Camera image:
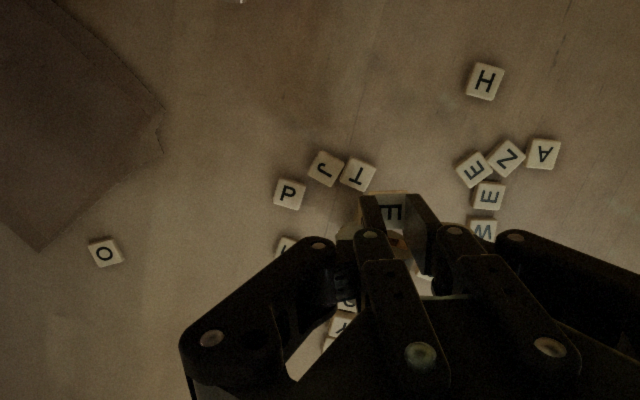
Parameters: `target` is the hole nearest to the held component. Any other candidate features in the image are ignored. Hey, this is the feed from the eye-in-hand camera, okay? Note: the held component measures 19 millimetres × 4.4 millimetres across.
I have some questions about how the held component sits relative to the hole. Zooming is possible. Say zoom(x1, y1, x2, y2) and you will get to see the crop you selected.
zoom(330, 160, 450, 280)
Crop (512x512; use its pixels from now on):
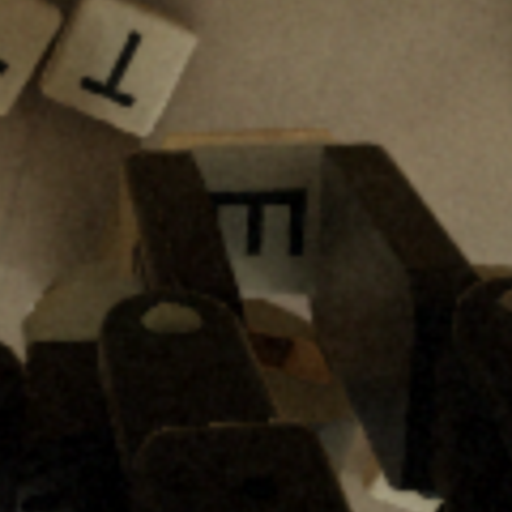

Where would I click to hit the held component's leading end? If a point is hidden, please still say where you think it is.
(244, 293)

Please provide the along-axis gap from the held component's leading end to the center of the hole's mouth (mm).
10.6 mm

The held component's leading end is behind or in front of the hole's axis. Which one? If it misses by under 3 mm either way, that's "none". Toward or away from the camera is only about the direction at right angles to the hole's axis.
In front

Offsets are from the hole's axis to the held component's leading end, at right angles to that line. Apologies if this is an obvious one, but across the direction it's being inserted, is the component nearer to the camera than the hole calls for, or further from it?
nearer

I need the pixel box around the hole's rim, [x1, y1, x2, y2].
[106, 296, 310, 376]

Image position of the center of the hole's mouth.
(206, 335)

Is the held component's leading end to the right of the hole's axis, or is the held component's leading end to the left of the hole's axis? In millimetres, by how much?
Right, 2.6 mm

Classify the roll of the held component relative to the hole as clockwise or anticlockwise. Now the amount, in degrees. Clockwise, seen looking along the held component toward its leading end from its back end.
Clockwise, 0.4°

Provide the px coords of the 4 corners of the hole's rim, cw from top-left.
(106, 296), (294, 340), (310, 376), (113, 330)

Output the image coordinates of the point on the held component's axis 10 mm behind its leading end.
(247, 211)

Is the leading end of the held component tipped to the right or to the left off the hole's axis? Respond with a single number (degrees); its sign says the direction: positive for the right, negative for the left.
+14.9

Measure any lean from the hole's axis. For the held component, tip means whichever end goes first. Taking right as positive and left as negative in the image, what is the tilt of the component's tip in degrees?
14.9°

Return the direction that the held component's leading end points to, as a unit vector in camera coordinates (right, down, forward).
[0.04, 0.93, 0.36]

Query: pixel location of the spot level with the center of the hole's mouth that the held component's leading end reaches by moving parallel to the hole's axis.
(217, 374)

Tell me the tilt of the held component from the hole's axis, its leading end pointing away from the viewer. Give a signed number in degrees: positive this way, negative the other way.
+6.5

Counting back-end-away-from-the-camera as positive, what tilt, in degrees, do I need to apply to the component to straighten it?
6.5 degrees
